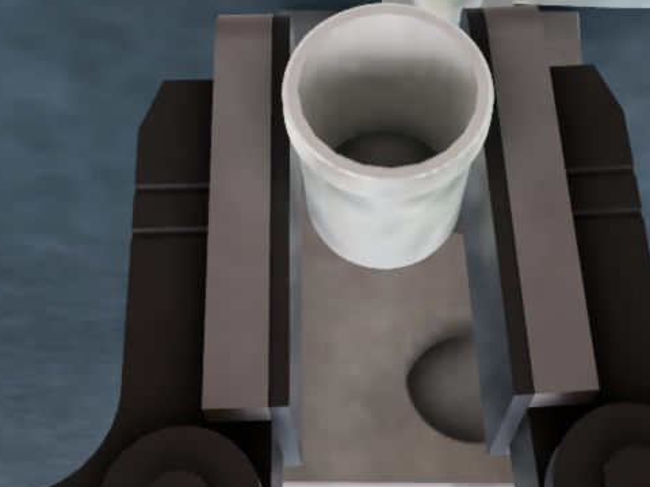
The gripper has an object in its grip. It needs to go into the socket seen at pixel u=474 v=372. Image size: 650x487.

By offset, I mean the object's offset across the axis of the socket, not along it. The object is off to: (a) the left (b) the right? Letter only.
a
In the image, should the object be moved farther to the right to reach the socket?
Yes
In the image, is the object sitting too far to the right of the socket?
No
